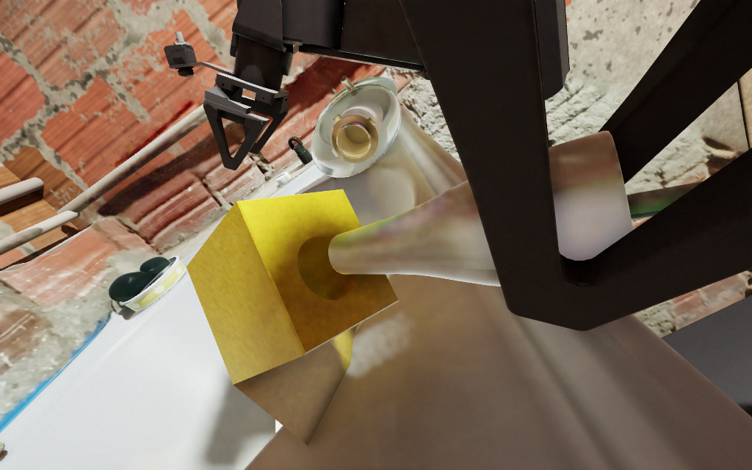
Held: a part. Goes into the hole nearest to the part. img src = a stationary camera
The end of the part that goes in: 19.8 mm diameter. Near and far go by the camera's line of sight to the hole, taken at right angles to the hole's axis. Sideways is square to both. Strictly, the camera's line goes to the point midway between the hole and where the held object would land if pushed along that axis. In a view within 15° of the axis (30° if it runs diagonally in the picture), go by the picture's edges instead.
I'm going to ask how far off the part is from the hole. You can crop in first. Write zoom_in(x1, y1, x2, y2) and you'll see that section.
zoom_in(210, 30, 600, 420)
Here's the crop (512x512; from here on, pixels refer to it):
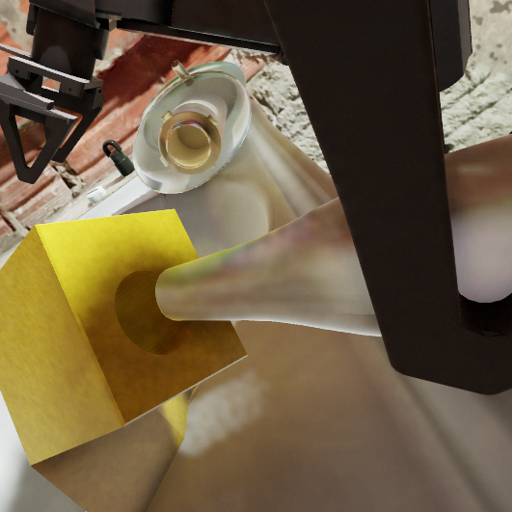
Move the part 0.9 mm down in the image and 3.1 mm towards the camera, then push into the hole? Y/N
No. Swing the part's tail end 19° up in the image and 3° towards the camera, pivoting on its leading end. Then make that move, and push it straight in.
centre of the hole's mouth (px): [155, 311]
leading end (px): [172, 294]
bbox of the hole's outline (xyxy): [115, 270, 191, 354]
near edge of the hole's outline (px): [124, 332]
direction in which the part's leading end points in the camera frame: [-0.82, 0.16, 0.56]
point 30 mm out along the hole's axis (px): [243, 251]
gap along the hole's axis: 4.5 mm
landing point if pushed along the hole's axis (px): [161, 302]
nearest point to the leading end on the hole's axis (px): [166, 303]
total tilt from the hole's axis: 19°
